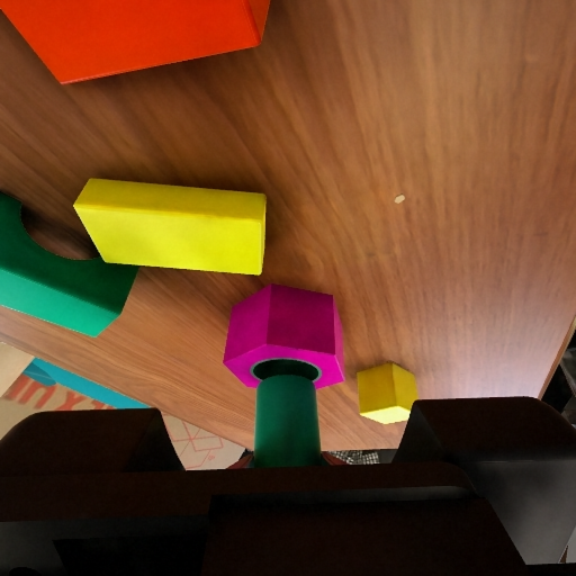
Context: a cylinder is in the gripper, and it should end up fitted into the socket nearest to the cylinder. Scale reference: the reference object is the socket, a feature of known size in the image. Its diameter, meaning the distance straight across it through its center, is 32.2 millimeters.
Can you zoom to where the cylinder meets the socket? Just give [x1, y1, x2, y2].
[190, 330, 350, 490]
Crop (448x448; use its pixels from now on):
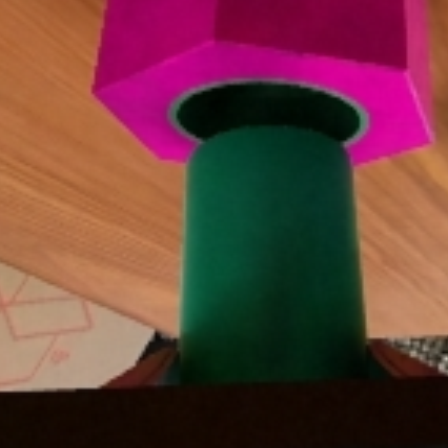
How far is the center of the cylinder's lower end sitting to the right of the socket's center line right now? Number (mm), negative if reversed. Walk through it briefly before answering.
Leading end at (269, 162), socket at (268, 121)
Gap along the axis ≈ 4.2 mm
Pushed straight in, it lands at (270, 140)
Its miss has a component of 2.8 px right
Scale that way ≈ 5.61 px/mm
Offset = 2.8 / 5.61 = 0.5 mm
Answer: +0.5
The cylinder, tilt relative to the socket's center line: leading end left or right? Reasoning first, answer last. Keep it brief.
Leading end at (269, 162)
30 mm back along its center line: (272, 339)
If it were straight, that would be at (260, 344)
The difference has a component of 11.3 px right
At about 6.26 px/mm, that's 11.3 / 6.26 = 1.8 mm
Its rear end leans asin(1.8 / 30) = 3° that way, so its leading end points left
Answer: Left
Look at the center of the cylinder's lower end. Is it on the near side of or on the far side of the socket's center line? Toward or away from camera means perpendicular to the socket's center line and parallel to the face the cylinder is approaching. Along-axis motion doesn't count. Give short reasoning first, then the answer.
Leading end at (269, 162), socket at (268, 121)
Gap along the axis ≈ 4.2 mm
Pushed straight in, it lands at (270, 140)
Its miss has a component of 19.0 px to the far side
Scale that way ≈ 2.1 px/mm
Offset = 19.0 / 2.1 = 9.0 mm
Answer: Far side
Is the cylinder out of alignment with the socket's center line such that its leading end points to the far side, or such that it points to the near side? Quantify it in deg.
Far side, 6°
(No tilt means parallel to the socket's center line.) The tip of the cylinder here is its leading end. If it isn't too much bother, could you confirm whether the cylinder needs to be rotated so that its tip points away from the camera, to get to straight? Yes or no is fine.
No
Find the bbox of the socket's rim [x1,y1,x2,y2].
[177, 82, 360, 154]
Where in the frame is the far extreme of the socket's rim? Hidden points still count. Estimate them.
(267, 153)
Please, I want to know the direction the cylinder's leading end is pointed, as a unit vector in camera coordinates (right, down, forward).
[-0.02, -0.74, 0.67]
